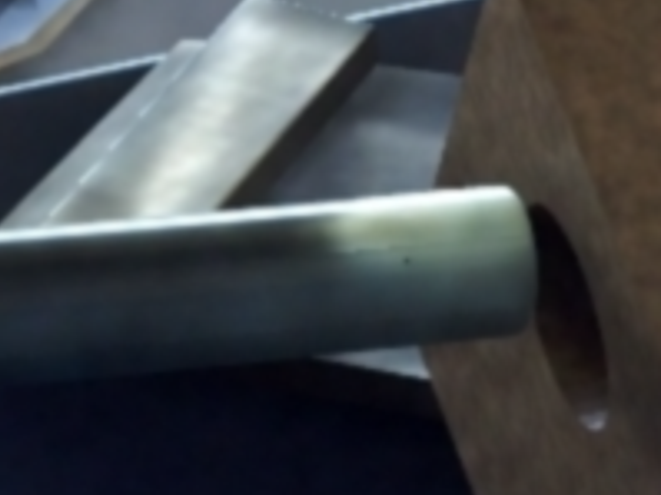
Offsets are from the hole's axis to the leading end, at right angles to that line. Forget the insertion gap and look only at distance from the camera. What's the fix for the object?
Move it away from the camera.
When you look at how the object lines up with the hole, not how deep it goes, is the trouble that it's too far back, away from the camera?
No
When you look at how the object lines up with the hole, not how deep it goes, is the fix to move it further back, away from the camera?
Yes
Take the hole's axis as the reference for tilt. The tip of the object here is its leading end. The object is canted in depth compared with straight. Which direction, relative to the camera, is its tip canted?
Away from the camera
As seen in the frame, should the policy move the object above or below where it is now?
Below
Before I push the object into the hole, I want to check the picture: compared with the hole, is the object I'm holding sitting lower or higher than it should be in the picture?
higher
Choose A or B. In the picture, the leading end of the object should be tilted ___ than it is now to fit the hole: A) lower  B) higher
B
